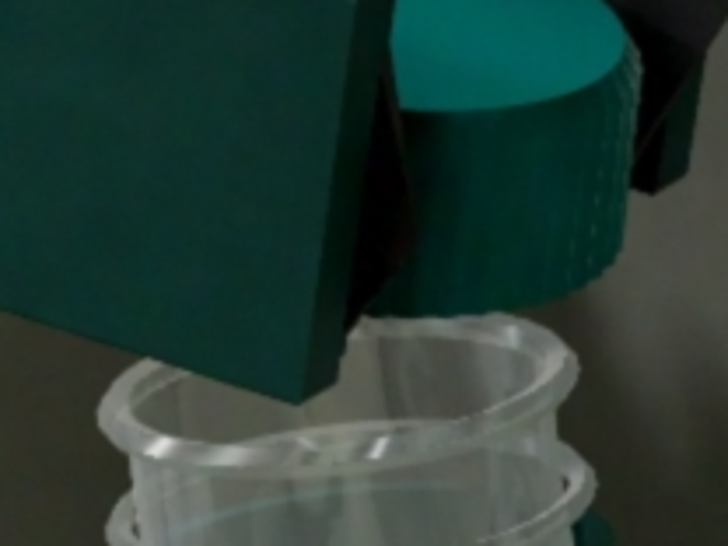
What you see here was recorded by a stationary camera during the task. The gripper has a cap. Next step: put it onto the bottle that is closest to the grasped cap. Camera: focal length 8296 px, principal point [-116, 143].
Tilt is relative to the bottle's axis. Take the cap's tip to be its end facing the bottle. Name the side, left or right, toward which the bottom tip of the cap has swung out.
left

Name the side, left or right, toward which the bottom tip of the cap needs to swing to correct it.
right

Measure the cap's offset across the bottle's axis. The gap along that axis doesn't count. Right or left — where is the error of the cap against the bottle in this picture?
Right

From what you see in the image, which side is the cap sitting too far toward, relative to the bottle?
The right

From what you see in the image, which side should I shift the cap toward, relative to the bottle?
The left

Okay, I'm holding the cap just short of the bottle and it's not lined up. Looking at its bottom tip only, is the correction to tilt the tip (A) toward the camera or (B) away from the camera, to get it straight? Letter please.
A
